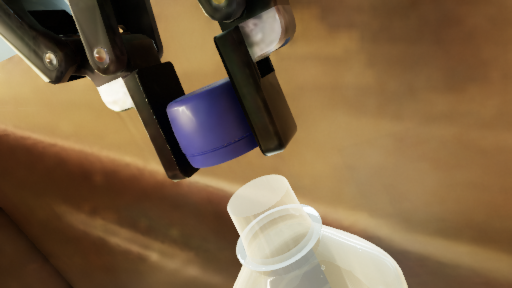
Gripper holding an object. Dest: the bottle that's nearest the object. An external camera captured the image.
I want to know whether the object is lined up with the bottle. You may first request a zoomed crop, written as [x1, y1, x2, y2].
[140, 10, 360, 230]
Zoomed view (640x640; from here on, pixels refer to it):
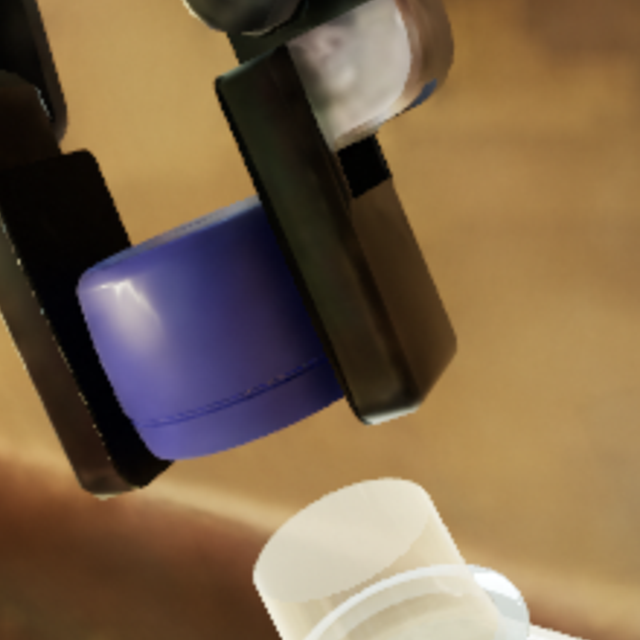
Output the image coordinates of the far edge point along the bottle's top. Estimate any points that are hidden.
(320, 498)
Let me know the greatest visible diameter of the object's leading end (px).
257
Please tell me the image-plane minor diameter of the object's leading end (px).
54
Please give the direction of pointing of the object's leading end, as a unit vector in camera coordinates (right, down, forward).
[0.38, 0.90, 0.22]
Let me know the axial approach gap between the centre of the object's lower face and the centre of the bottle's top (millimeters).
19
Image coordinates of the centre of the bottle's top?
(340, 536)
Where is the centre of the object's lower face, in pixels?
(269, 403)
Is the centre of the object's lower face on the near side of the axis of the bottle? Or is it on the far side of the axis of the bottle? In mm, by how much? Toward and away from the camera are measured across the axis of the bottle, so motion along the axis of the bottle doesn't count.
2 mm to the far side
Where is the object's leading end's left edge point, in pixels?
(151, 455)
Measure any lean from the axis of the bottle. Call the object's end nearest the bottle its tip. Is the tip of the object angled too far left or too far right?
Too far left
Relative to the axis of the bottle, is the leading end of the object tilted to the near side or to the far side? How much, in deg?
9 deg to the near side
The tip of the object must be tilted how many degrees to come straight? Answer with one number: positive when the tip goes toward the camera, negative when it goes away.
-9°
